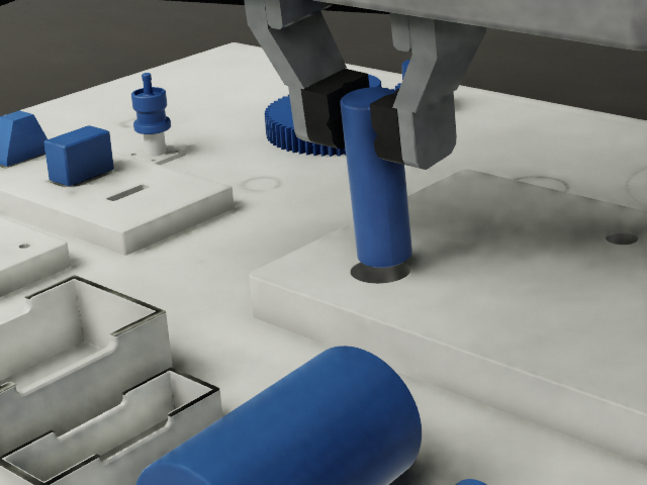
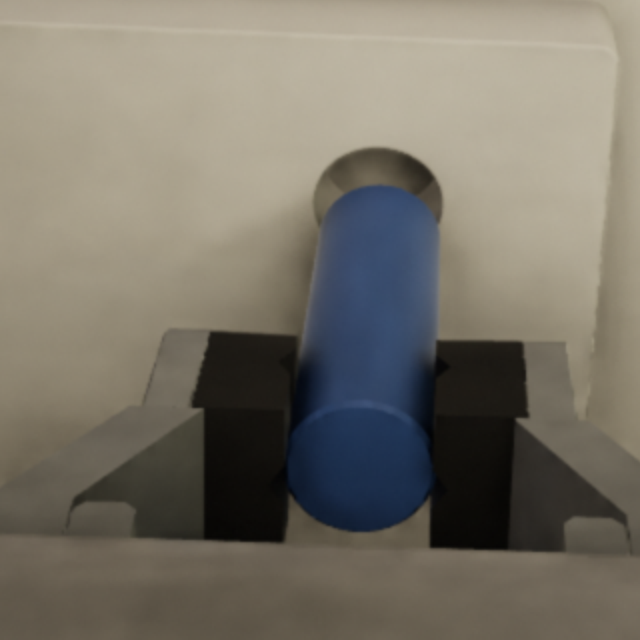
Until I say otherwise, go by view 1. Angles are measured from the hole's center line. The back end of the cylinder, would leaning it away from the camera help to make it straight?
Yes
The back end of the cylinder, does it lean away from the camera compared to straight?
No
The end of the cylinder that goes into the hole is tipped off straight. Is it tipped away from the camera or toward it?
away
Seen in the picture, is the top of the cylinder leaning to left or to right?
left
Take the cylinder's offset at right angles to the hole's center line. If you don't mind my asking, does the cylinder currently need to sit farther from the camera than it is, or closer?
closer
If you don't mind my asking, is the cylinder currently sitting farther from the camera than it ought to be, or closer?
farther
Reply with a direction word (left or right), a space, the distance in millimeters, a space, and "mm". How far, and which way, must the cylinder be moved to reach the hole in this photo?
left 1.4 mm
